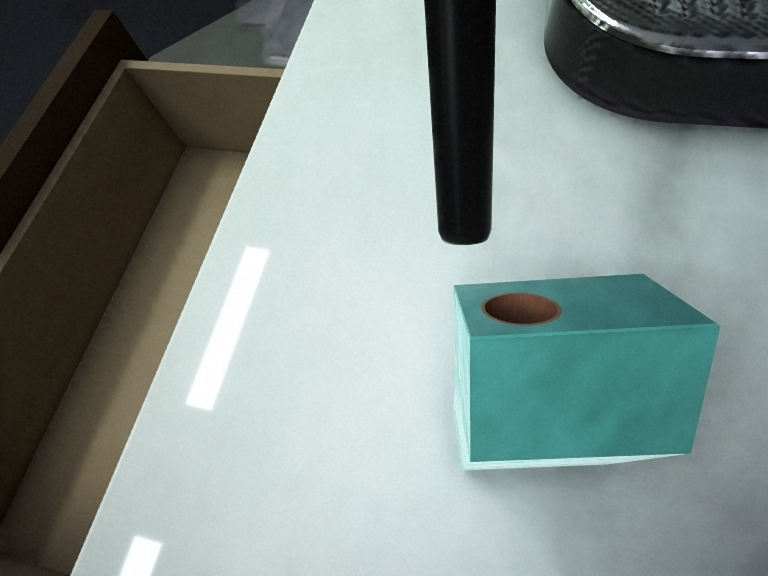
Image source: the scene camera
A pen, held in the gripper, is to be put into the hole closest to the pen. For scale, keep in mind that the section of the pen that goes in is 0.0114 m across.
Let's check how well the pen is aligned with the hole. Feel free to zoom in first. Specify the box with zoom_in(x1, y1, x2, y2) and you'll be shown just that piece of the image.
zoom_in(330, 10, 730, 410)
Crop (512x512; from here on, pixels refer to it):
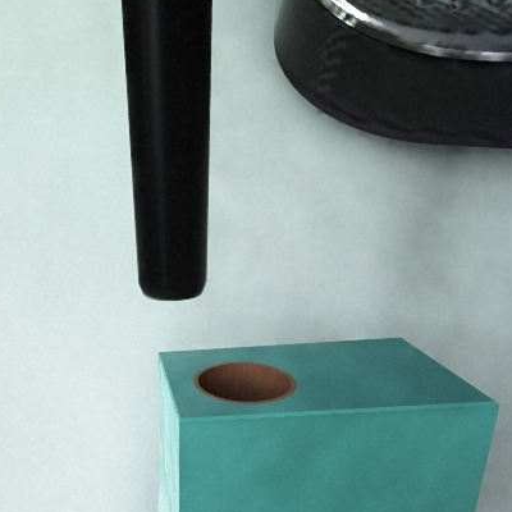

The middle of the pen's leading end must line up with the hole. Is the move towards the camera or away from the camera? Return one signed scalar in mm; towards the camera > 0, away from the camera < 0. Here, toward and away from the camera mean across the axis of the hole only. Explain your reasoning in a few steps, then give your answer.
Leading end at [172, 298], hole at [243, 381]
Gap along the axis ≈ 16.8 mm
Pushed straight in, it lands at [173, 390]
Its miss has a component of 11.4 px towards the camera
Scale that way ≈ 2.43 px/mm
Offset = 11.4 / 2.43 = 4.7 mm
=> -4.7

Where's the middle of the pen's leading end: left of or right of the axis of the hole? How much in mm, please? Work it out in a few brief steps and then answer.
Leading end at [172, 298], hole at [243, 381]
Gap along the axis ≈ 16.8 mm
Pushed straight in, it lands at [173, 390]
Its miss has a component of 69.8 px left
Scale that way ≈ 5.82 px/mm
Offset = 69.8 / 5.82 = 12.0 mm
=> Left, 12.0 mm

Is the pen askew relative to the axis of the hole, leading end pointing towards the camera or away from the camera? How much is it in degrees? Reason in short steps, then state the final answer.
If it were straight, the pen would be seen about 73° from end-on
It's seen about 74° from end-on
Its tail end leans 74 - 73 = 1° away from the camera, so its leading end points towards the camera
=> Towards, 1°

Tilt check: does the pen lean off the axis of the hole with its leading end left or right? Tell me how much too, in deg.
Right, 1°

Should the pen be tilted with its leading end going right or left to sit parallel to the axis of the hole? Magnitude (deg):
Left, 1°

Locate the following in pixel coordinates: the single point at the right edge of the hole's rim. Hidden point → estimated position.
[291, 382]

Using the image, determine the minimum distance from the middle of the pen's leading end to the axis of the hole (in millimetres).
12.9 mm
